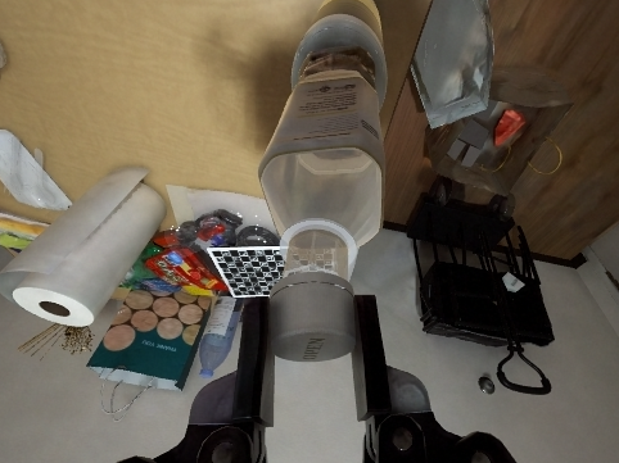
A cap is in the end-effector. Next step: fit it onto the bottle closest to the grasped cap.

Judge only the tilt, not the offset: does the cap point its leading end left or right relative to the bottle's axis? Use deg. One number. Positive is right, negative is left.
-7.2

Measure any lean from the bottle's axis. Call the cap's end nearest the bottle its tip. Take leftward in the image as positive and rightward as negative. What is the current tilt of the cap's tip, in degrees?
7.2°

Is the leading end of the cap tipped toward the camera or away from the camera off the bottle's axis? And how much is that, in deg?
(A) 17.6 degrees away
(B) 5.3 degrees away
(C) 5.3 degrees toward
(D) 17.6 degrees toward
C
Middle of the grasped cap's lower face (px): (312, 295)
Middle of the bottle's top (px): (313, 287)
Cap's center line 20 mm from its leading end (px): (313, 346)
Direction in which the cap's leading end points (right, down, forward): [-0.06, -0.86, 0.51]
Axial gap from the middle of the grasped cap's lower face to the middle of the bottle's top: 3.7 mm
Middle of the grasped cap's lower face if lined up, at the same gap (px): (312, 295)
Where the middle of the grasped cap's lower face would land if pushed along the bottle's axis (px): (313, 288)
